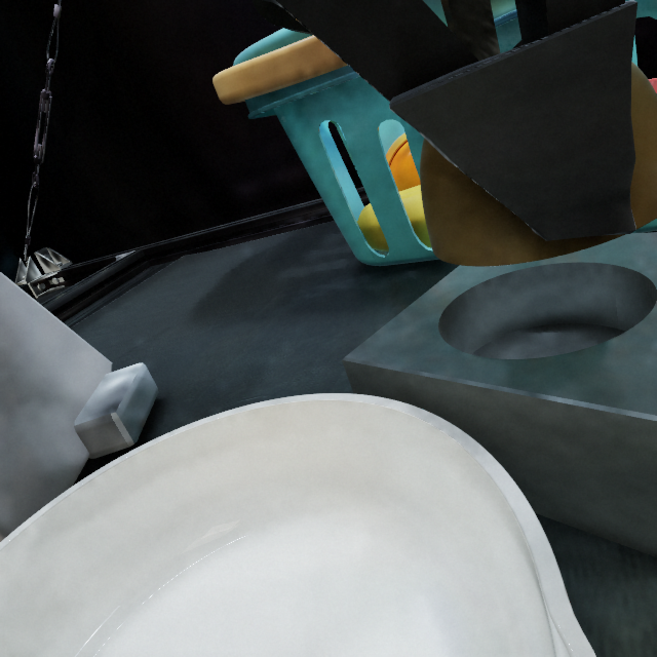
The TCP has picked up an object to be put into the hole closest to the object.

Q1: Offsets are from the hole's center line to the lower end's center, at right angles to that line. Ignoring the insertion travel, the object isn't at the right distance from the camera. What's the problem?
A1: It's too close to the camera.
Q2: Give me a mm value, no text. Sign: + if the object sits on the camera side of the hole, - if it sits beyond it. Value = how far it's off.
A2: 16
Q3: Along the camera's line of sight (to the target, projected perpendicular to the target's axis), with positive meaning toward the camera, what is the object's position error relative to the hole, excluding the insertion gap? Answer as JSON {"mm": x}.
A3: {"mm": 16}
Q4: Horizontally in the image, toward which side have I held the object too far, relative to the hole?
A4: The right.
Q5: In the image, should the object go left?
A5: Yes
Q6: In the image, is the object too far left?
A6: No
